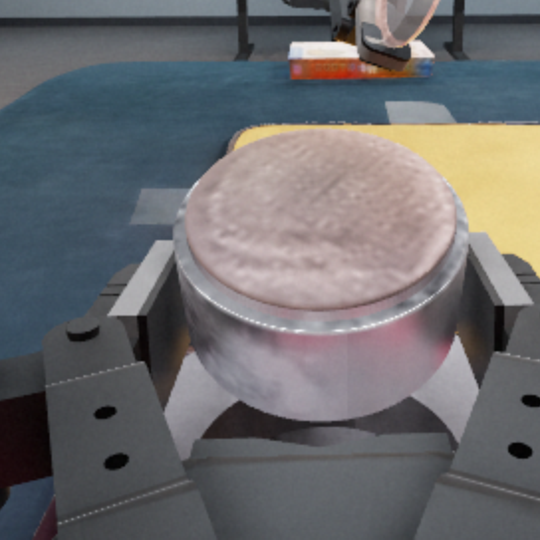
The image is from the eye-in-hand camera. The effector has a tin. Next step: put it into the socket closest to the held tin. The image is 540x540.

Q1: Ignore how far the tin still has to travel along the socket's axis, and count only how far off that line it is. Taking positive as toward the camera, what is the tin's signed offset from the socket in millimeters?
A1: -5.0 mm

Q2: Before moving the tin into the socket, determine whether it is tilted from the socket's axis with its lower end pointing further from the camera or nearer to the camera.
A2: further

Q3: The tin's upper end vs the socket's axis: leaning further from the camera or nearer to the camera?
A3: nearer

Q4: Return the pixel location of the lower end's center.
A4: (322, 300)

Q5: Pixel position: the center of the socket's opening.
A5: (327, 465)

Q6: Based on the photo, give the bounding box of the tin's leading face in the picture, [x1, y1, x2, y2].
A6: [187, 212, 457, 423]

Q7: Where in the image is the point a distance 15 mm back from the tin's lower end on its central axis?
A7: (321, 250)

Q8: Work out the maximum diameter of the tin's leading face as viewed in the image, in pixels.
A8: 270

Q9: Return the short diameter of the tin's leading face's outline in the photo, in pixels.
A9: 210

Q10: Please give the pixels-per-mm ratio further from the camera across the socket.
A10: 3.4

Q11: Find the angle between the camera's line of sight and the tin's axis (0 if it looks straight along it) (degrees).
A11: 42

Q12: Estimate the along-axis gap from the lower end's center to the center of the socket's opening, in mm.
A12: 39.1
